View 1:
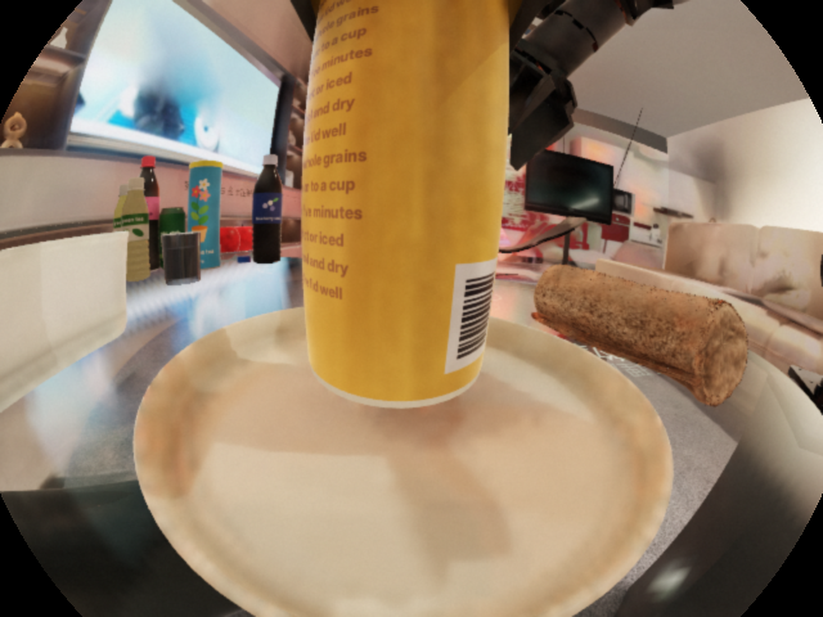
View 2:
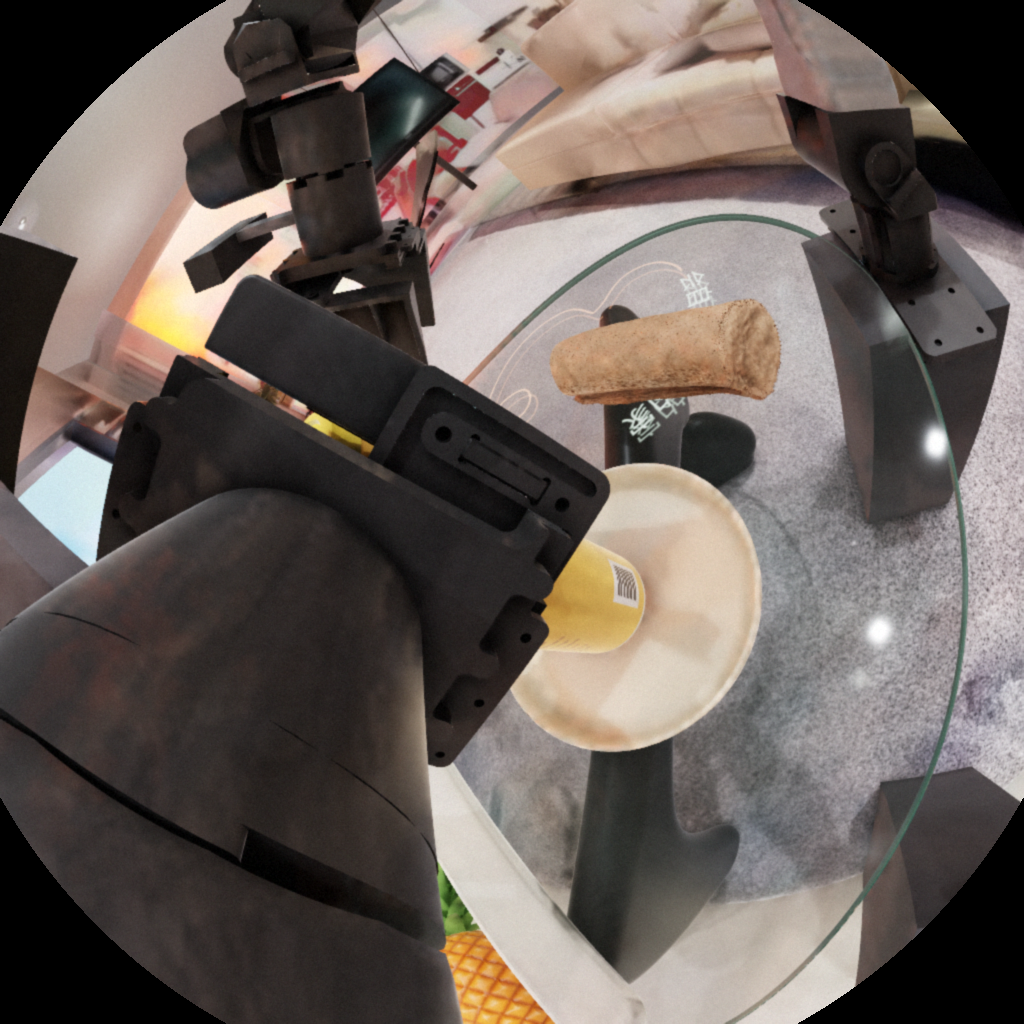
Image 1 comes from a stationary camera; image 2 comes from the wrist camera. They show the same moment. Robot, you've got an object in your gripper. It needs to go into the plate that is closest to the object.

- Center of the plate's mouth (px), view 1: [401, 365]
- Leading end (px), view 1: [395, 355]
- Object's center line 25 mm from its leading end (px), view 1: [397, 293]
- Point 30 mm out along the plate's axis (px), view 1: [405, 290]
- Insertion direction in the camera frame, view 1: [-0.06, 0.97, 0.25]
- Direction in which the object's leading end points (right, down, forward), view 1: [-0.05, 0.94, 0.34]
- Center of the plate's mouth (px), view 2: [604, 600]
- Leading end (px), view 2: [599, 602]
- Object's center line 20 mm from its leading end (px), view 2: [583, 598]
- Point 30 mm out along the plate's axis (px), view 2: [577, 590]
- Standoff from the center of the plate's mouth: 4.5 mm
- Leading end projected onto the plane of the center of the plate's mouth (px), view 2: [602, 603]
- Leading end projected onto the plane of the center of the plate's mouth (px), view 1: [395, 366]

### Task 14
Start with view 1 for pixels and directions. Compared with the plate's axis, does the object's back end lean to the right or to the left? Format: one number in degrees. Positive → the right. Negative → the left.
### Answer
-0.3

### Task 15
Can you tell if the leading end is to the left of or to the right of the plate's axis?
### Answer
Left

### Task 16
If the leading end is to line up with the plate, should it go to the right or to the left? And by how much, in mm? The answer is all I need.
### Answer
2.5 mm right

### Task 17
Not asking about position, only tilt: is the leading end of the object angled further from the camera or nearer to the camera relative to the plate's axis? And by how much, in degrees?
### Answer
5.0 degrees further

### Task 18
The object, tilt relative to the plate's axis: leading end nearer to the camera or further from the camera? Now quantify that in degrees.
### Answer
5.0 degrees further
